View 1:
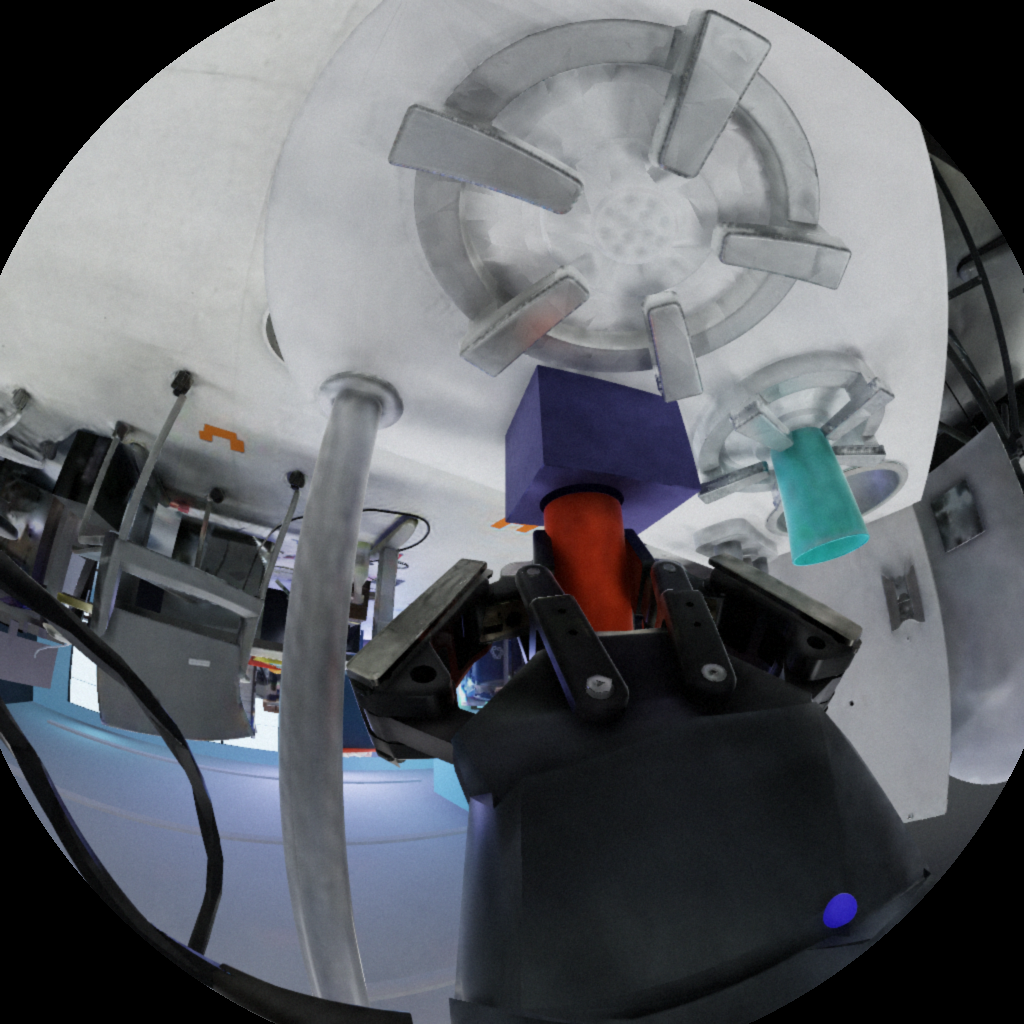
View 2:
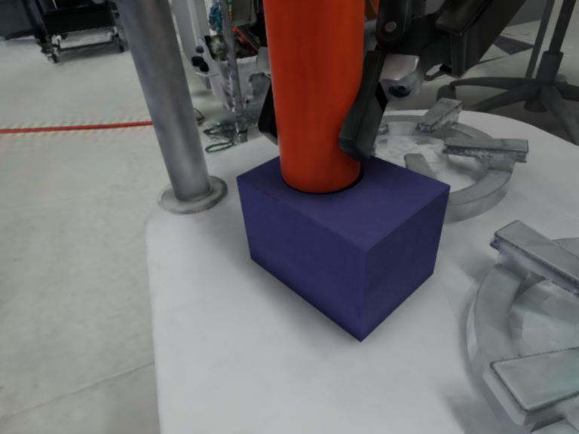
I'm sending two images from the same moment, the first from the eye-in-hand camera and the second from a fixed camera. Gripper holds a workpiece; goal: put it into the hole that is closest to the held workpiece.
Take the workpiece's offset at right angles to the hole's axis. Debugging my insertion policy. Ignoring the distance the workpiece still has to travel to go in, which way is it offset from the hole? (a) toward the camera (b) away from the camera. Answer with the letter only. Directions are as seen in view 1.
b
